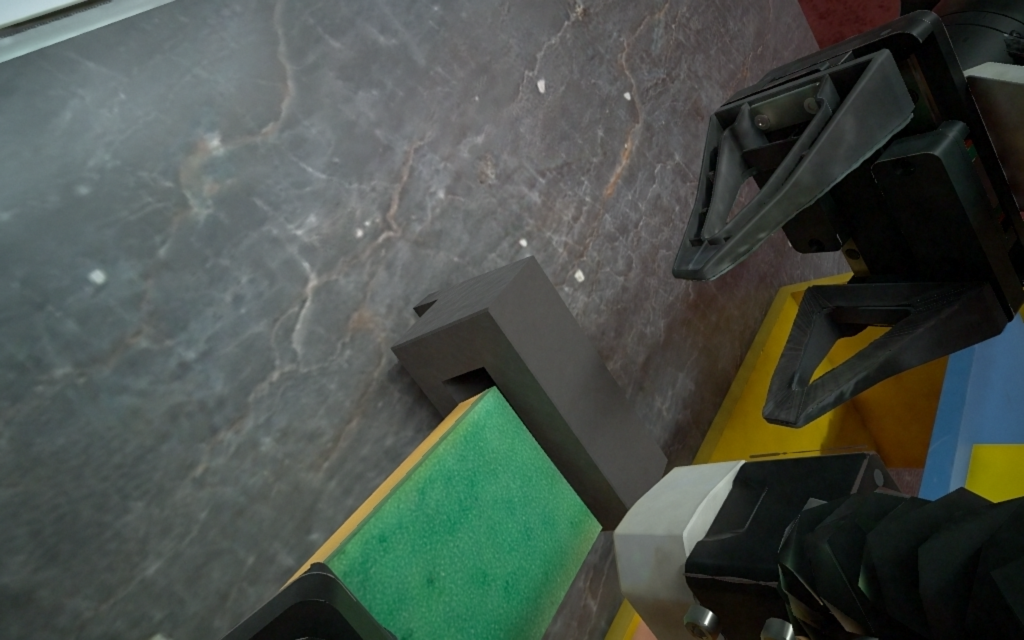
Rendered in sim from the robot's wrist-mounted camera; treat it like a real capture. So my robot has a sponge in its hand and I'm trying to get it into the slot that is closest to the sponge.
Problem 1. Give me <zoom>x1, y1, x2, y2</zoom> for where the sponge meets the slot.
<zoom>250, 140, 750, 640</zoom>
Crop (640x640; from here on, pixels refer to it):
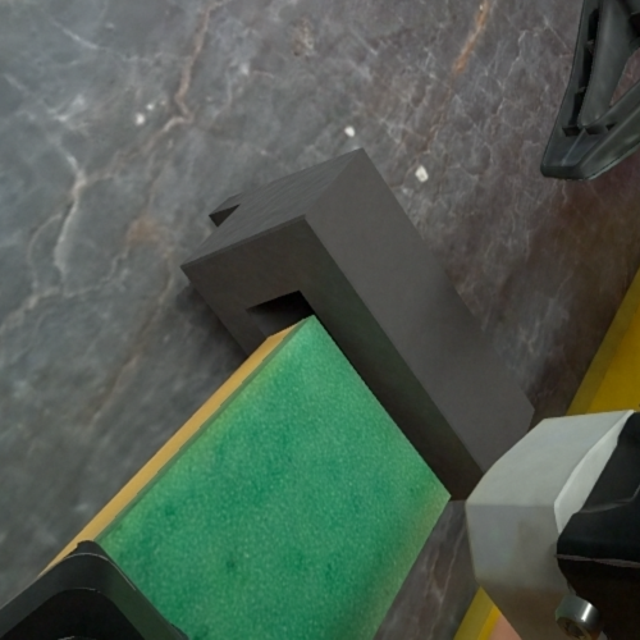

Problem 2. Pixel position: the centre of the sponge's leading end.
(359, 413)

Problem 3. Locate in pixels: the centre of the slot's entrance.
(336, 388)

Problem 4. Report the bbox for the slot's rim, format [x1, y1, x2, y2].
[243, 289, 427, 472]

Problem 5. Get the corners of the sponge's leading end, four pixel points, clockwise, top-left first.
(269, 334), (314, 314), (452, 495), (400, 504)

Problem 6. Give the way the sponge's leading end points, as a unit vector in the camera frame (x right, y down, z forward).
[0.50, -0.49, 0.71]

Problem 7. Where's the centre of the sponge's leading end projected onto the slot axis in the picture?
(329, 398)

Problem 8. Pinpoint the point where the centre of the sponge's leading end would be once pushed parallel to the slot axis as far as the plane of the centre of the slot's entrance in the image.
(366, 402)

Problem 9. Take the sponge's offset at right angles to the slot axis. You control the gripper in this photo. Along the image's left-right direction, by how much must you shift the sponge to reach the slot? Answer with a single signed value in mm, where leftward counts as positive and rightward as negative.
+9.9 mm

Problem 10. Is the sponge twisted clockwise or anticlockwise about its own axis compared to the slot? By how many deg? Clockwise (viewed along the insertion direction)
Anticlockwise, 7.0°

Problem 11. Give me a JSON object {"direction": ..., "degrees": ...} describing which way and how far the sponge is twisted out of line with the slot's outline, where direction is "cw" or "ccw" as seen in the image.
{"direction": "ccw", "degrees": 7.0}

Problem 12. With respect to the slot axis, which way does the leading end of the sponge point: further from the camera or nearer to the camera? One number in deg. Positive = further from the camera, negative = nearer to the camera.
0.4

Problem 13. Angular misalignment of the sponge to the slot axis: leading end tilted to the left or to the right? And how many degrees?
Right, 5.2°
